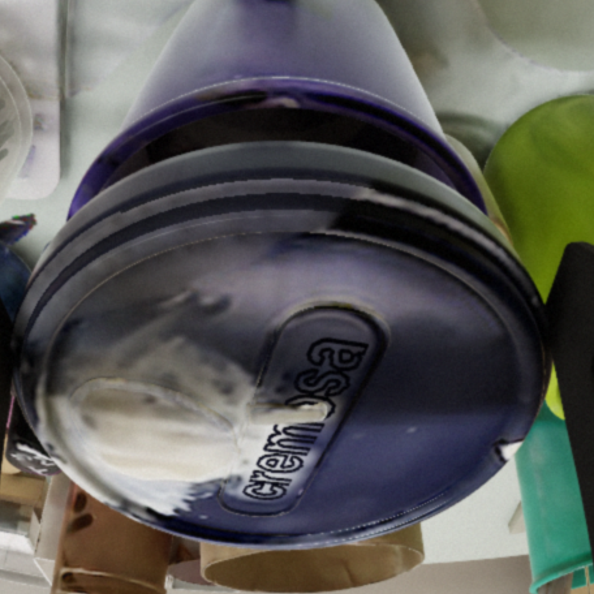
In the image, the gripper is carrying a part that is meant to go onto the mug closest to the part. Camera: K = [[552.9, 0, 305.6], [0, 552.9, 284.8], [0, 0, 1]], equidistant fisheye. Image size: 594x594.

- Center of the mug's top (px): (279, 287)
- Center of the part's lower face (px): (284, 388)
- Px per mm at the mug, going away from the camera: 3.4
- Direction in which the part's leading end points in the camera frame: [-0.06, -0.63, 0.78]
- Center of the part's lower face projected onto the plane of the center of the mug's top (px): (280, 285)
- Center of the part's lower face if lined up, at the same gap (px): (282, 390)
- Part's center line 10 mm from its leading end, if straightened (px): (286, 440)
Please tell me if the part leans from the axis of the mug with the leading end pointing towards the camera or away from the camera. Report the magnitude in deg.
8.0° away
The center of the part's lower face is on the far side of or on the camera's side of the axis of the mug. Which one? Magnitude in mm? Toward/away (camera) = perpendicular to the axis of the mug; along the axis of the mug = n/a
0.8 mm to the camera's side
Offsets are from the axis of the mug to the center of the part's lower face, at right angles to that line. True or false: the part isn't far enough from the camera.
True
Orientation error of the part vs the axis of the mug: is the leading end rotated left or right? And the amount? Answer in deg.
0.0°
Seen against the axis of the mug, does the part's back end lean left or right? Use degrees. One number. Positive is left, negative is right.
0.0
